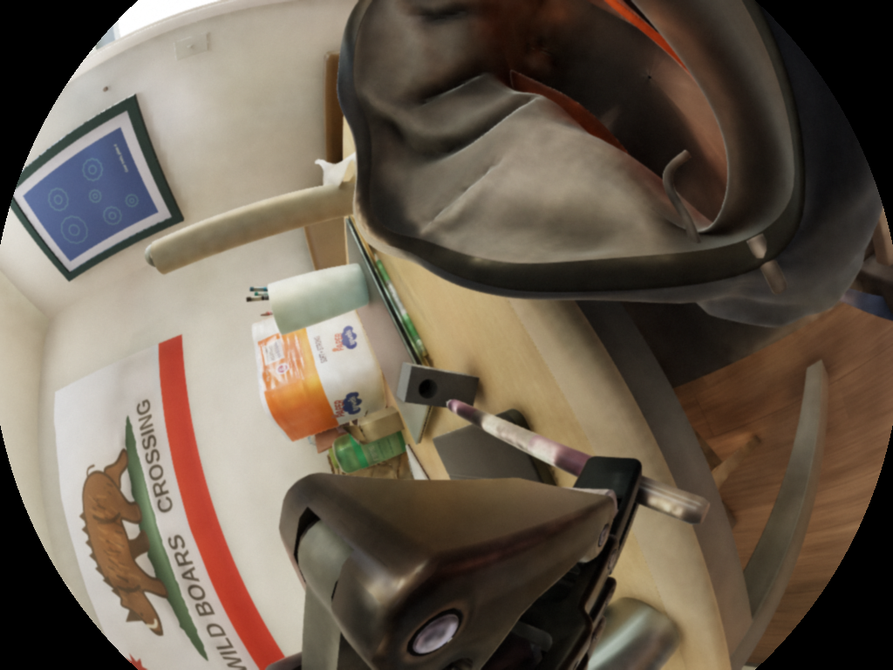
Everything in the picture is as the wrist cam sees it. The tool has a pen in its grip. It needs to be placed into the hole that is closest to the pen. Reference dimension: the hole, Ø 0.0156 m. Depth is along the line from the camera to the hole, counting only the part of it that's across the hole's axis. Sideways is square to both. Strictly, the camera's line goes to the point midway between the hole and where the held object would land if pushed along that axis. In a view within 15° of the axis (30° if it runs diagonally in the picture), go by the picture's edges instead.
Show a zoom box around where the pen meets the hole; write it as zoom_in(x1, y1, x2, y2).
zoom_in(400, 340, 500, 440)
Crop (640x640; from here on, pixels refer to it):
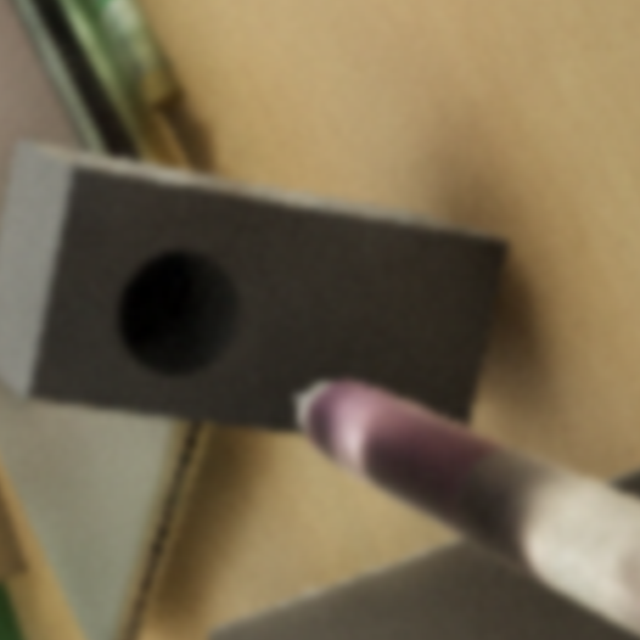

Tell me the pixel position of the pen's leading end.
(297, 397)

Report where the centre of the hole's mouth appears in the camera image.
(179, 313)

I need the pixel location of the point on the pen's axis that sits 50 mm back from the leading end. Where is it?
(525, 510)

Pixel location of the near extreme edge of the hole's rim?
(127, 283)

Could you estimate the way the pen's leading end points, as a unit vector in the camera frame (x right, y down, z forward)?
[-0.43, -0.03, 0.90]

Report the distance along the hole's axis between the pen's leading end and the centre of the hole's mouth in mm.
18.4 mm

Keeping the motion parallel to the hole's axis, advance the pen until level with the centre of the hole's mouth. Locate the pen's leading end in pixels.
(238, 362)

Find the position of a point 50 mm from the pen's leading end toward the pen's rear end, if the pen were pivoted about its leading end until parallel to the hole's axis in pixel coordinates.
(511, 518)

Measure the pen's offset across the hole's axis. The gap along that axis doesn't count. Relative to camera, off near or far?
Far

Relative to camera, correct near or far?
Near

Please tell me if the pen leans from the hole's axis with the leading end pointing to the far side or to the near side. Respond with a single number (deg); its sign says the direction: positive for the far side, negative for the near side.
-1
